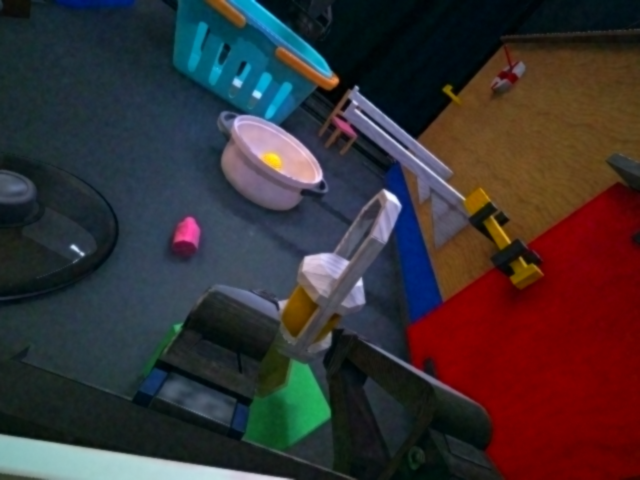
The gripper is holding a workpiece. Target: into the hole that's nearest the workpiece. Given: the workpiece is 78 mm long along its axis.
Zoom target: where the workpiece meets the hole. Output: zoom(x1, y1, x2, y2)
zoom(220, 160, 540, 480)
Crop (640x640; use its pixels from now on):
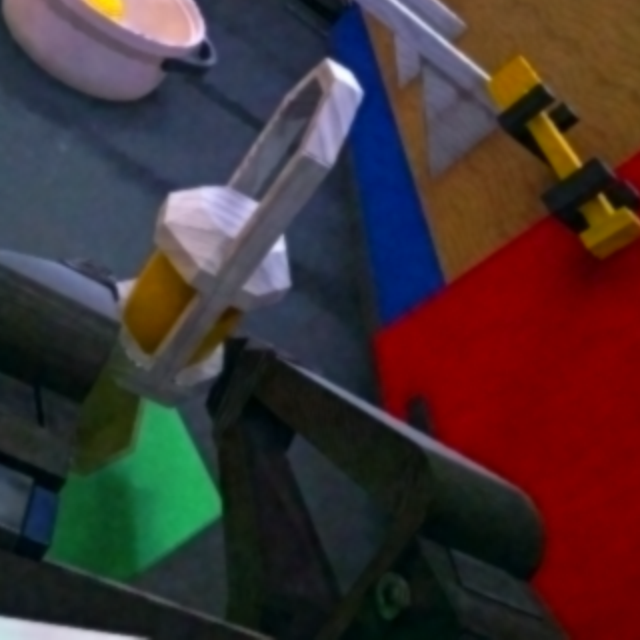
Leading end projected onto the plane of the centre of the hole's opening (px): [90, 404]
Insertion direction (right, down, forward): [-0.58, 0.64, 0.50]
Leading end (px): [151, 348]
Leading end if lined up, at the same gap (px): [138, 334]
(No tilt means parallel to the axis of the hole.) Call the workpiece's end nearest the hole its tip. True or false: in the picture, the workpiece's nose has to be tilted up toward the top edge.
True
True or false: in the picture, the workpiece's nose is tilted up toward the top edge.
False
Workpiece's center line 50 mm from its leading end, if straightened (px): [289, 224]
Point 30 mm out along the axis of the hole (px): [138, 334]
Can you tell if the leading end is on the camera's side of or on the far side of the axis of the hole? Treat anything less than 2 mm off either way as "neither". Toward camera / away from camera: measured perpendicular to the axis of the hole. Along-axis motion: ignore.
neither
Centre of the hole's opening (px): [78, 390]
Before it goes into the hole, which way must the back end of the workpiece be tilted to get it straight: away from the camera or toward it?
The back end must be tilted 5° toward the camera.
